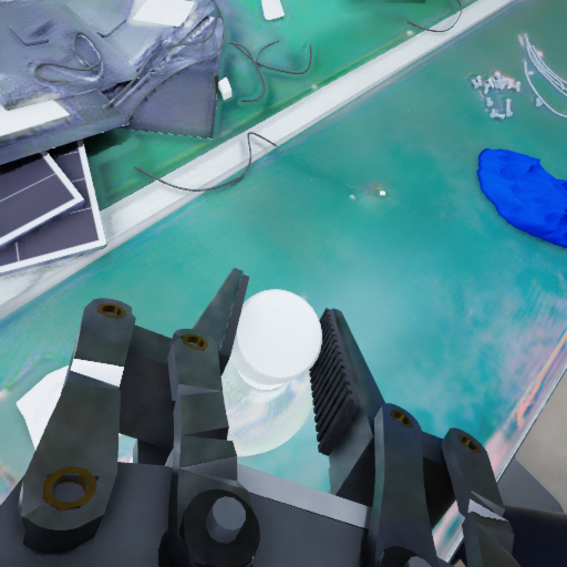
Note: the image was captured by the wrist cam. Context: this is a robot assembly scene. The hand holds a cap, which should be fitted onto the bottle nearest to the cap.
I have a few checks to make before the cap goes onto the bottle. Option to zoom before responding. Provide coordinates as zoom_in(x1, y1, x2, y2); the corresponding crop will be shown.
zoom_in(170, 260, 350, 440)
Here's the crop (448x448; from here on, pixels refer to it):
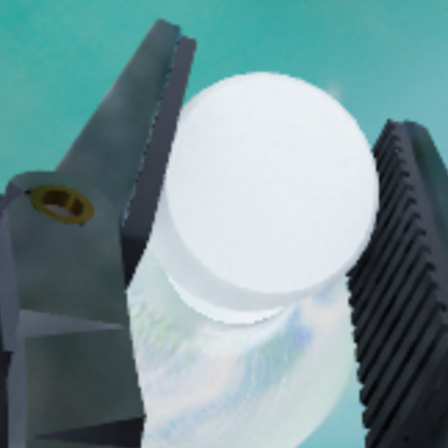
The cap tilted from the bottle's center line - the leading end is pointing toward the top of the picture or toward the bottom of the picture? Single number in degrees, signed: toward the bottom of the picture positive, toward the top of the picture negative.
-7
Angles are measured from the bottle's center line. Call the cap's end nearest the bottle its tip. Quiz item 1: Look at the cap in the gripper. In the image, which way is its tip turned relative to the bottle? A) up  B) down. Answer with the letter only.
A
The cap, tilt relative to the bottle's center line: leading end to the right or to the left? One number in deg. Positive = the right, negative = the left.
-6
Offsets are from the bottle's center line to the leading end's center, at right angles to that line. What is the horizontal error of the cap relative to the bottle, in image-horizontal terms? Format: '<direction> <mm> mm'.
left 2.8 mm
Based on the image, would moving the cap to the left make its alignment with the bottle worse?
Yes
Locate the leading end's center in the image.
(246, 199)
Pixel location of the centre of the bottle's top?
(237, 247)
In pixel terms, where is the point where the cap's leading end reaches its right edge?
(349, 206)
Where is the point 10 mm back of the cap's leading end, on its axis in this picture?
(261, 190)
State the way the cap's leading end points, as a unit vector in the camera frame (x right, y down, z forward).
[-0.26, 0.29, 0.92]
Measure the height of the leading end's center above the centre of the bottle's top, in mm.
37.7
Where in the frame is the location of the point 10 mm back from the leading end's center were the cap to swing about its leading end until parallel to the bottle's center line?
(254, 181)
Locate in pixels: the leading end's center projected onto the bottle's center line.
(264, 192)
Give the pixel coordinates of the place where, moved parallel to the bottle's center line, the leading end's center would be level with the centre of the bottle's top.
(223, 253)
